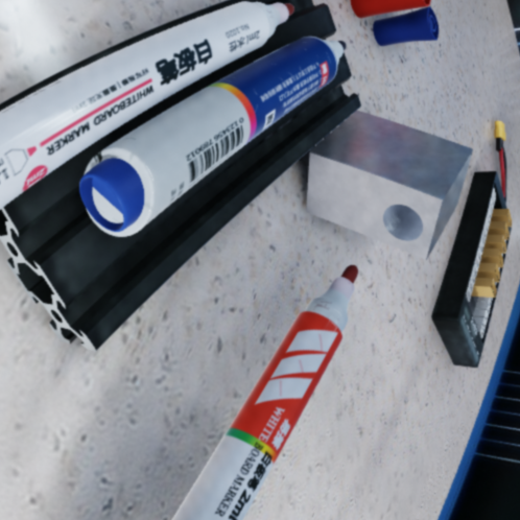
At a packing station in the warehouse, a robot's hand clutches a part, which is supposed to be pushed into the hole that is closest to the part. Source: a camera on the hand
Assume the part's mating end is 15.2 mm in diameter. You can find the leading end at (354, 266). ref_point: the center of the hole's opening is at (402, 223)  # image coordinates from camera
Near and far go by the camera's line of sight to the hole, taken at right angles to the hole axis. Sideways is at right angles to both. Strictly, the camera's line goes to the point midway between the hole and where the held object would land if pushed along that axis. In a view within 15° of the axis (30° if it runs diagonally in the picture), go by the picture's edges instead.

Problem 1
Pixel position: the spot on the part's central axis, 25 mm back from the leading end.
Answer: (321, 324)

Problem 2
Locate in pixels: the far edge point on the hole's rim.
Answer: (393, 235)

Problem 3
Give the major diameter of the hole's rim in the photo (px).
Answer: 43 px

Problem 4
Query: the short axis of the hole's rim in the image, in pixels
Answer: 33 px

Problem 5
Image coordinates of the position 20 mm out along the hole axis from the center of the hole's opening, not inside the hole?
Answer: (382, 253)

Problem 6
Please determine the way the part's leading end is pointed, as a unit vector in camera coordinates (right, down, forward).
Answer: [0.45, -0.74, 0.50]

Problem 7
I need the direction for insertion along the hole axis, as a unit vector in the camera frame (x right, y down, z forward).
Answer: [0.48, -0.63, 0.60]

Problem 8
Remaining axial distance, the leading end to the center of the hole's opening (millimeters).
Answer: 34 mm

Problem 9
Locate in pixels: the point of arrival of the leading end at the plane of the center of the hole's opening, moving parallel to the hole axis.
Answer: (393, 213)

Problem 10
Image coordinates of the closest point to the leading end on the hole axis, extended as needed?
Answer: (365, 277)

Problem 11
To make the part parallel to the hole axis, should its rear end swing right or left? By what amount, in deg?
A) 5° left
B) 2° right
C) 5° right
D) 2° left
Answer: A

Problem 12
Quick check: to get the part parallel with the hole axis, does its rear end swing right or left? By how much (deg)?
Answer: Left, 5°

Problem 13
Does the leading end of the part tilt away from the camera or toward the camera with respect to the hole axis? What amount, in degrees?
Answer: Toward, 7°

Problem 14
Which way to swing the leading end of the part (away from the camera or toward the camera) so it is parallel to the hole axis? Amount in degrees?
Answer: Away, 7°

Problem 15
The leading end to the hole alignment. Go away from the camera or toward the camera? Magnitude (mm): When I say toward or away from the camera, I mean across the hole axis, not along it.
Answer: Away, 1 mm

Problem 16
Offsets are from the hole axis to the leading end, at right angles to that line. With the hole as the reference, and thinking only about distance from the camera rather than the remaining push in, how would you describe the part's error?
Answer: Closer to the camera than the target
